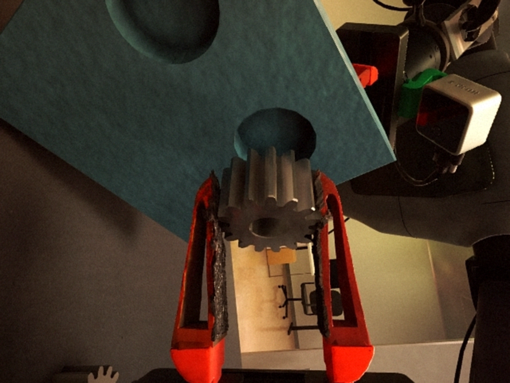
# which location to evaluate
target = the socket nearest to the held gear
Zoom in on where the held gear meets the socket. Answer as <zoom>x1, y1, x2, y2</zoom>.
<zoom>150, 80, 350, 280</zoom>
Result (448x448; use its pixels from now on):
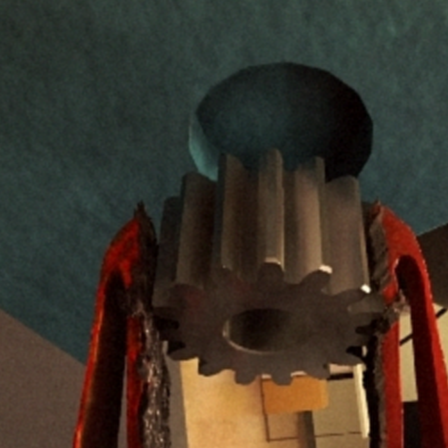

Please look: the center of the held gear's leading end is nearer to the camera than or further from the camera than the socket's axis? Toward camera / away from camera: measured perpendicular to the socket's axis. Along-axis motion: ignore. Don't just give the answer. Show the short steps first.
Leading end at (267, 224), socket at (280, 143)
Gap along the axis ≈ 29.8 mm
Pushed straight in, it lands at (269, 134)
Its miss has a component of 9.3 px nearer to the camera
Scale that way ≈ 3.45 px/mm
Offset = 9.3 / 3.45 = 2.7 mm
Final answer: nearer

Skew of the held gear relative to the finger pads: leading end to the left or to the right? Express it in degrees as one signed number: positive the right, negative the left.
1

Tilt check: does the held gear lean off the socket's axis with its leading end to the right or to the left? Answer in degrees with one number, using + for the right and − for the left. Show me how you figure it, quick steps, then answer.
Leading end at (267, 224)
20 mm back along its center line: (266, 307)
If it were straight, that would be at (265, 302)
The difference has a component of 1.2 px to the right
At about 5.49 px/mm, that's 1.2 / 5.49 = 0.2 mm
Its back end leans asin(0.2 / 20) = 1° that way, so its leading end points to the left
Final answer: -1

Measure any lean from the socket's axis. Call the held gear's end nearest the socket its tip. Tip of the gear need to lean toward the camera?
No

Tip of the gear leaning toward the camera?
Yes
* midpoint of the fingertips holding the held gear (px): (262, 222)
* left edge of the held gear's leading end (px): (162, 224)
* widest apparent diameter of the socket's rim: 185 px
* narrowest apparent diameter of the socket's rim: 148 px
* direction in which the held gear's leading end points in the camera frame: [0.03, -0.78, 0.62]
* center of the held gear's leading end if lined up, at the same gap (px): (279, 234)
